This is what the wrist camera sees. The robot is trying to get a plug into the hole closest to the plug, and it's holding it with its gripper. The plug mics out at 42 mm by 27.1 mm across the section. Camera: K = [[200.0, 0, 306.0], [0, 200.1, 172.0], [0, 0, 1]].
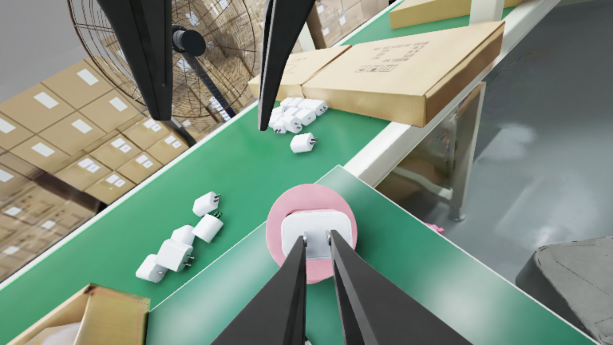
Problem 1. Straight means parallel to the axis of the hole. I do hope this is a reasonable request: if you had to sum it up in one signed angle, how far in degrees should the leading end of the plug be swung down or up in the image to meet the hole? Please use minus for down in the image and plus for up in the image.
-13°

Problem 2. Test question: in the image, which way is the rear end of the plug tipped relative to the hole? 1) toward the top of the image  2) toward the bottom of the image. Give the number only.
2

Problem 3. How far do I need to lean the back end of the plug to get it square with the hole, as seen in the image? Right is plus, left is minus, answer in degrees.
12°

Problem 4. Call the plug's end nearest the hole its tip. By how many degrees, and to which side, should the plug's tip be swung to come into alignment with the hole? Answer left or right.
12 degrees, left

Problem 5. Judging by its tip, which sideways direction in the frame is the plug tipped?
Right
